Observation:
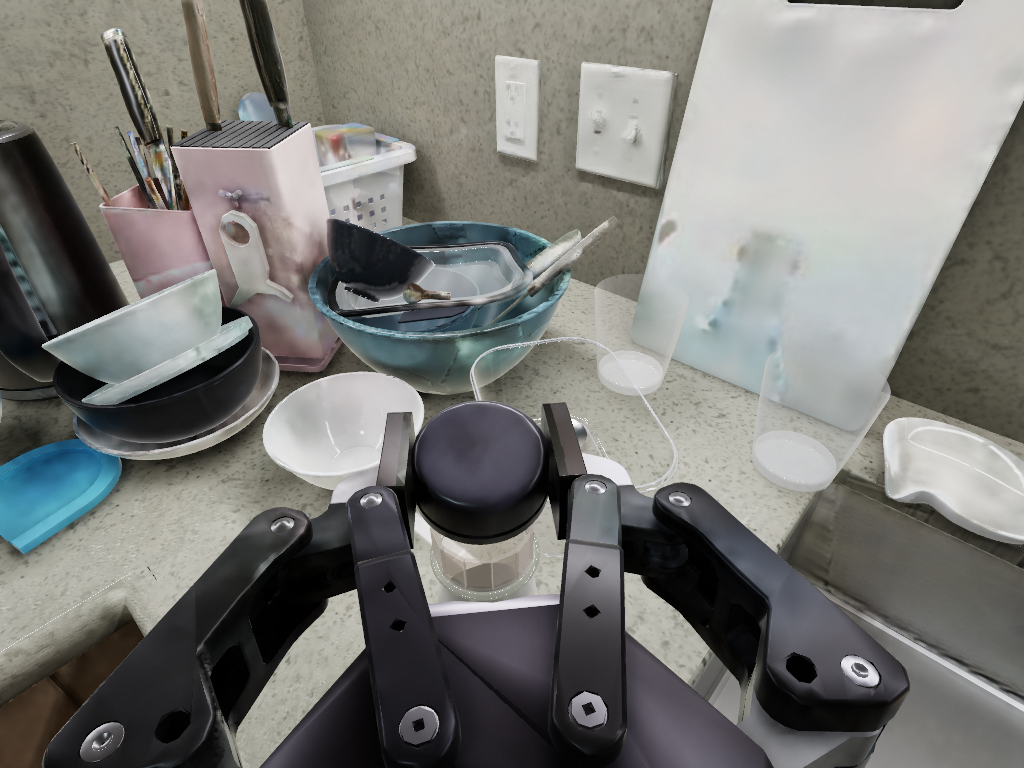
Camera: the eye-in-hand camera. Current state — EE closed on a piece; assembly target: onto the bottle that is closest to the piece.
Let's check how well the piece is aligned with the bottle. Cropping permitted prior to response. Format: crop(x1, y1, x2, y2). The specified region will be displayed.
crop(370, 370, 610, 610)
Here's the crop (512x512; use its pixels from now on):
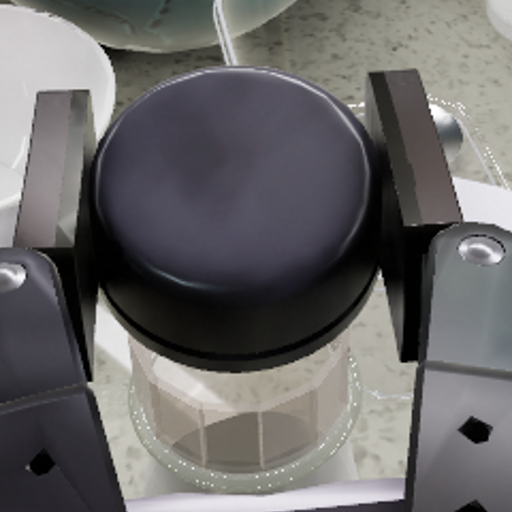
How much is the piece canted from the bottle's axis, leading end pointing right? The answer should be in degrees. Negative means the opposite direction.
-1
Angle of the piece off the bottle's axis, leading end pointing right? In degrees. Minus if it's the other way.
-1
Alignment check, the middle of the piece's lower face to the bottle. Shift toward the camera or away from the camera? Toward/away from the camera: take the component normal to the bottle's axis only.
Away
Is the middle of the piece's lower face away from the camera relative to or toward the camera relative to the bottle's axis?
Toward
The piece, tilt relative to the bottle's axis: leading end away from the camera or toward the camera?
Away
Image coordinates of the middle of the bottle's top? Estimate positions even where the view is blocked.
(240, 318)
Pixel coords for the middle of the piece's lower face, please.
(238, 241)
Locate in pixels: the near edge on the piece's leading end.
(245, 375)
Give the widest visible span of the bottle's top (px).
223 px
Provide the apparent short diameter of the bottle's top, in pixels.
175 px
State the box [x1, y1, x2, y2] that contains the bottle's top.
[128, 236, 351, 412]
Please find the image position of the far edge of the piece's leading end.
(231, 127)
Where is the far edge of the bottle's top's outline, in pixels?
(236, 236)
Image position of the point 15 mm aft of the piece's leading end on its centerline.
(236, 180)
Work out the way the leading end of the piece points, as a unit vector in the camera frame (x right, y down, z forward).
[-0.02, 0.68, 0.74]
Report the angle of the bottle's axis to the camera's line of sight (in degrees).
40°
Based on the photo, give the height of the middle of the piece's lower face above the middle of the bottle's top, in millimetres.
24 mm
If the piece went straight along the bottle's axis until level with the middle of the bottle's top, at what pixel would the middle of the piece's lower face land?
(244, 349)
